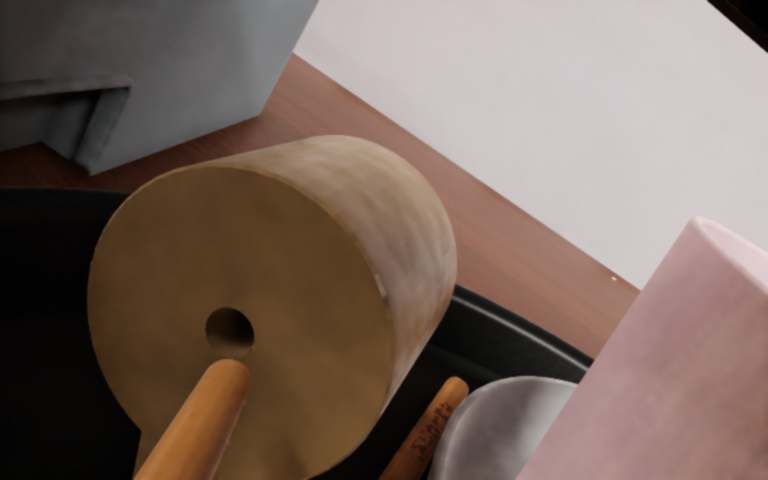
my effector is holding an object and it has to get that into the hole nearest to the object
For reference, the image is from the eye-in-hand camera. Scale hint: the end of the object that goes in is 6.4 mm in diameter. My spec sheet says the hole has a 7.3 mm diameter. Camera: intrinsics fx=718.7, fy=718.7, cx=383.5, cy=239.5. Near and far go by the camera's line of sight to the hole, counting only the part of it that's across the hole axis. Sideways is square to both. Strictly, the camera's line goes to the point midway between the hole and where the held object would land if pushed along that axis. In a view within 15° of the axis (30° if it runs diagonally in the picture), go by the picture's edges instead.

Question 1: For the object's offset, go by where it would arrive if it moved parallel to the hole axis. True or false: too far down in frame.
True
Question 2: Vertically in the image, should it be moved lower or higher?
Higher
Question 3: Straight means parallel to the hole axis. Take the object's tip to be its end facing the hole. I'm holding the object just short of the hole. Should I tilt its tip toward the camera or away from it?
Toward the camera.
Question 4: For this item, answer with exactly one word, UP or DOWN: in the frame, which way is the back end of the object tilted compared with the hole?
DOWN
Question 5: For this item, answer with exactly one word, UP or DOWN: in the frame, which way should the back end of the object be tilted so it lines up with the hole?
UP
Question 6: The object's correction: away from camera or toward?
Away from the camera.
